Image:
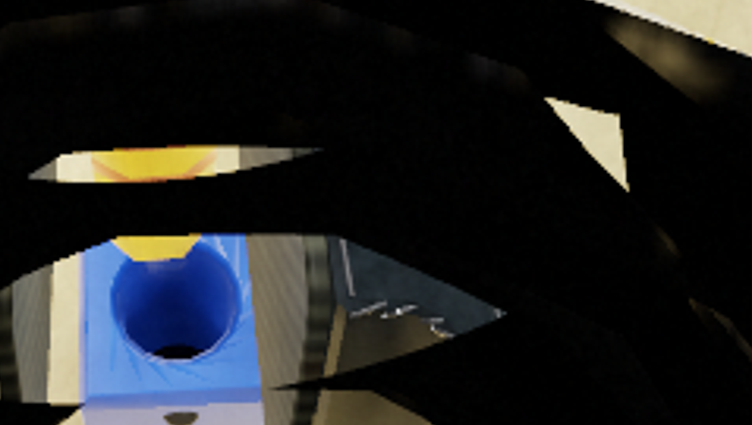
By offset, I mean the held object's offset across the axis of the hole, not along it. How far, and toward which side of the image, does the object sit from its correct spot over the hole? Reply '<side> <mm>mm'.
left 1.9mm
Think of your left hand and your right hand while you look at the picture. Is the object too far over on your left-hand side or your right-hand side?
It's too far over on the left-hand side.
